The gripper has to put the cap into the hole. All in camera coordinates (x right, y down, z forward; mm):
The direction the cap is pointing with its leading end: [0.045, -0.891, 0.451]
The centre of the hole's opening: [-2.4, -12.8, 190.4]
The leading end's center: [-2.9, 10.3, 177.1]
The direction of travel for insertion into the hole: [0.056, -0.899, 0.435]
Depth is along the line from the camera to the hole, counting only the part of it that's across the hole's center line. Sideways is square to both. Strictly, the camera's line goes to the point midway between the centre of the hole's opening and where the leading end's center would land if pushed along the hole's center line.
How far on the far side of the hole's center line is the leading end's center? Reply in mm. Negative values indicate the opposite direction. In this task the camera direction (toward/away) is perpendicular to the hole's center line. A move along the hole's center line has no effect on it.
-2
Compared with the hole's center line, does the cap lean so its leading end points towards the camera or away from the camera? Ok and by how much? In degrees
1° away
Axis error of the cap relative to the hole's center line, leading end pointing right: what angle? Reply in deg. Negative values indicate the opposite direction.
-1
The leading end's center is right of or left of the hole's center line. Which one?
Right
